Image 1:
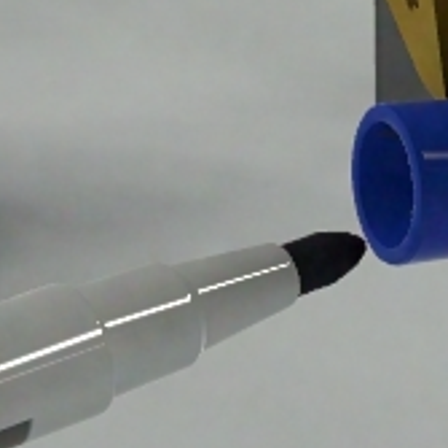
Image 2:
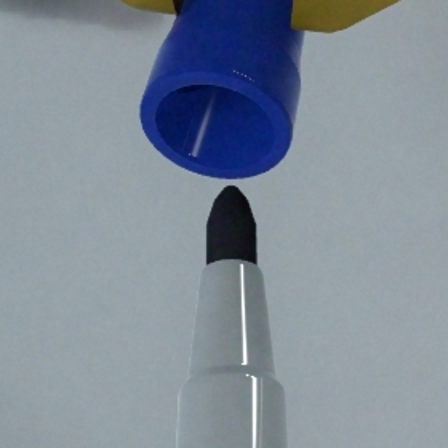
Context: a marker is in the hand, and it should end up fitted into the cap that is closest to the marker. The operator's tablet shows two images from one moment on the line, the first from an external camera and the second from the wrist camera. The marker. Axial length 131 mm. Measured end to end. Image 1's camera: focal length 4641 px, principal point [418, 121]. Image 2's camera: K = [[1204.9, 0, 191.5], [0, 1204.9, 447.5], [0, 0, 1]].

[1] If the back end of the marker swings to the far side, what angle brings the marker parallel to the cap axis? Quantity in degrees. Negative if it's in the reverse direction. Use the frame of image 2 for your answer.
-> -6
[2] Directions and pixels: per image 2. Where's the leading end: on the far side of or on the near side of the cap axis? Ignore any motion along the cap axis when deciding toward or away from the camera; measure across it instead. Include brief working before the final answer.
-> Image 2: leading end at [231, 187], cap at [214, 129]
Image 1: leading end at [363, 243], cap at [384, 185]
Let g be the gap along the axis, d the offset away from image 2's camera, and s the offset to the right in image 2
s ≈ 2.7 mm
In image 2 it looks 4.6 mm out along the axis: 0.76 g + 0.64 d - 0.01 s = 4.6
In image 1 it looks 4.7 mm across the axis (down is positive): 0.86 d + 0.51 s = 4.7
Solving: g = 2.8 mm, d = 3.9 mm
Final answer: Far side
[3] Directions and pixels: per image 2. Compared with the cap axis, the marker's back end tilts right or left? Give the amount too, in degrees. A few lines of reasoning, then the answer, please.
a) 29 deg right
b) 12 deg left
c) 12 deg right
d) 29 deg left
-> Leading end at [231, 187]
20 mm back along its center line: [232, 393]
If it were straight, that would be at [185, 375]
The difference has a component of 50.8 px right
At about 11.79 px/mm, that's 50.8 / 11.79 = 4.3 mm
Its back end leans asin(4.3 / 20) = 12° that way, so its leading end points left
Final answer: c
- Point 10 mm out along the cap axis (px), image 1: [277, 196]
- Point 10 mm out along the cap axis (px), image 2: [191, 219]
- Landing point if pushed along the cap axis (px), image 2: [236, 164]
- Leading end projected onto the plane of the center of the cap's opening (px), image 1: [391, 240]
